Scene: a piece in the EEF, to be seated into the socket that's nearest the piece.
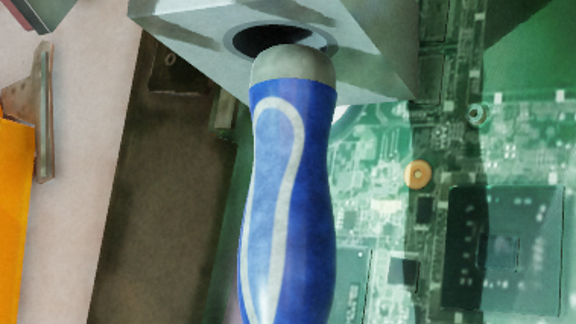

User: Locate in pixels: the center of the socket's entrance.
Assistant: x=280, y=44

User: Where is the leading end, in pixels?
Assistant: x=294, y=51

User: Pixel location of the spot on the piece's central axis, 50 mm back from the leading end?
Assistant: x=288, y=238

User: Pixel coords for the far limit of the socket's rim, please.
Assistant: x=279, y=63

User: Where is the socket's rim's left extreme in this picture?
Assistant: x=232, y=41

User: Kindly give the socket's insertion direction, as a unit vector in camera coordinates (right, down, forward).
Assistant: [0.04, -0.95, 0.29]

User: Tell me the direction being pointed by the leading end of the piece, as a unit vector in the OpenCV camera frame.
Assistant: [0.02, -0.95, 0.30]

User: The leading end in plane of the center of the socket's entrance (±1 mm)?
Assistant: Yes

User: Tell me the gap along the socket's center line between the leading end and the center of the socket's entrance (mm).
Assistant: 0.9 mm

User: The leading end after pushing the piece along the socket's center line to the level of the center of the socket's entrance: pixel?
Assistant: x=294, y=48

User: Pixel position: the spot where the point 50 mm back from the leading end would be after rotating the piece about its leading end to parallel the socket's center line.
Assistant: x=284, y=238

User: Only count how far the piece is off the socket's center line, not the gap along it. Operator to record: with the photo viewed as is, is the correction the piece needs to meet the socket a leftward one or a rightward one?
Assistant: Leftward

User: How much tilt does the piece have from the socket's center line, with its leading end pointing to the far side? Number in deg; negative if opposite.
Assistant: 0.4

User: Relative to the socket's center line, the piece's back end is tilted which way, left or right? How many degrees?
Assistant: Right, 1.1°

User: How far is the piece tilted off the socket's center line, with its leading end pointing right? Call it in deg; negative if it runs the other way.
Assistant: -1.1
